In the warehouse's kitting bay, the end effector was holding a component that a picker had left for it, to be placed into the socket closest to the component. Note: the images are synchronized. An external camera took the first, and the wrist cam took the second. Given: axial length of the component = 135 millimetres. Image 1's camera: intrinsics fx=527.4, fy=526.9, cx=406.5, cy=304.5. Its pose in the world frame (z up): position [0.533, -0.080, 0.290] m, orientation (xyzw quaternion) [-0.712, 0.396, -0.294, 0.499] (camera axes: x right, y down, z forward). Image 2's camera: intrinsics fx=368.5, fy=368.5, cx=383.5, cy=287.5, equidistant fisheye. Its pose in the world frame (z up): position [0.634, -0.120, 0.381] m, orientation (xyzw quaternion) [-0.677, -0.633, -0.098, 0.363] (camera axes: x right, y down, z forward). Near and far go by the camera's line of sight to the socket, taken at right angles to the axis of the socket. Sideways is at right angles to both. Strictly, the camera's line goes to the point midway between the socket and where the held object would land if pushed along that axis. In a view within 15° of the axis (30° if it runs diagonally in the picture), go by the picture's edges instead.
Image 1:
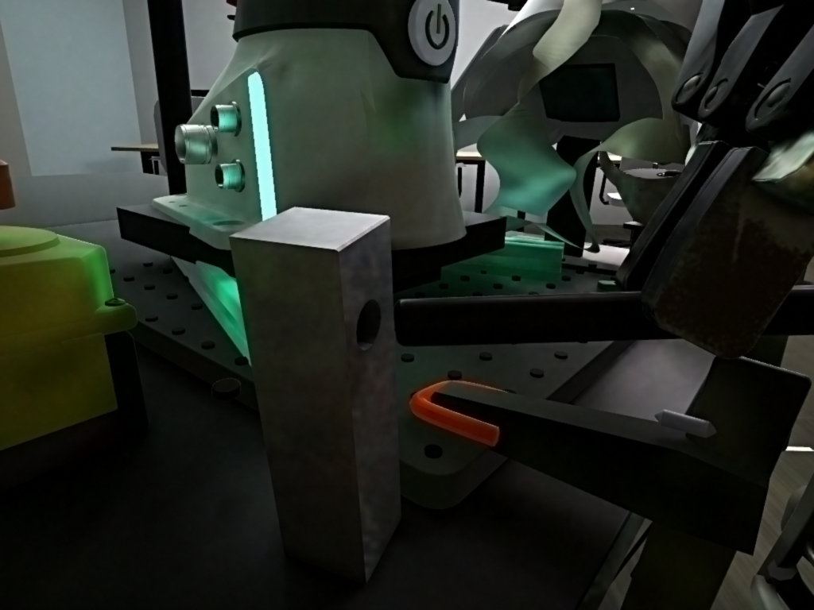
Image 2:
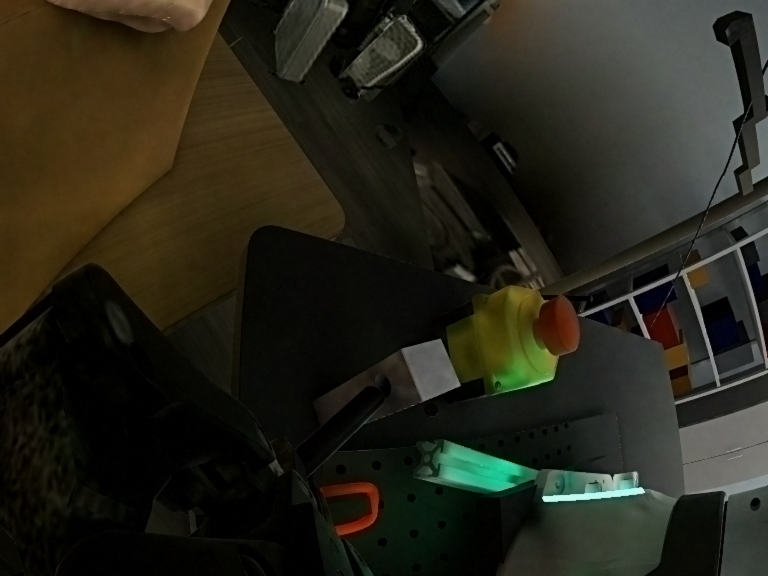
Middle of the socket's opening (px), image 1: (368, 324)
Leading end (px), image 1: (394, 323)
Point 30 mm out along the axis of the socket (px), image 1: (503, 348)
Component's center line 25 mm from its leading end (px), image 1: (508, 319)
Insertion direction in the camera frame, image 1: [-0.92, -0.15, 0.36]
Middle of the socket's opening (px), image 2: (382, 386)
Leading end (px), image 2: (376, 393)
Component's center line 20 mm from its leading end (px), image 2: (348, 420)
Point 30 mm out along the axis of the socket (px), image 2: (327, 402)
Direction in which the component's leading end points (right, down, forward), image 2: [0.56, -0.36, 0.75]
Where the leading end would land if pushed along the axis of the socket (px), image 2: (384, 391)
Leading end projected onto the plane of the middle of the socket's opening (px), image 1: (373, 319)
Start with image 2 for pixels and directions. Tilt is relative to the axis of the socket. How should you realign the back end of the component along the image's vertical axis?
Tilt it up
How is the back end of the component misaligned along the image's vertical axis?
Tilted down
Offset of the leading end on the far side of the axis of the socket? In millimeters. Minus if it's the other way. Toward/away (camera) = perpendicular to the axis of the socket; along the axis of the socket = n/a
-0.3
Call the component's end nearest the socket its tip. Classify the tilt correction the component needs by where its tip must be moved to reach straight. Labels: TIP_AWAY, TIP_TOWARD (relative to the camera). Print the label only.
TIP_TOWARD
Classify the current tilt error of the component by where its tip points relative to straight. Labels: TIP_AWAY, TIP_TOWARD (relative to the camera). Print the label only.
TIP_AWAY
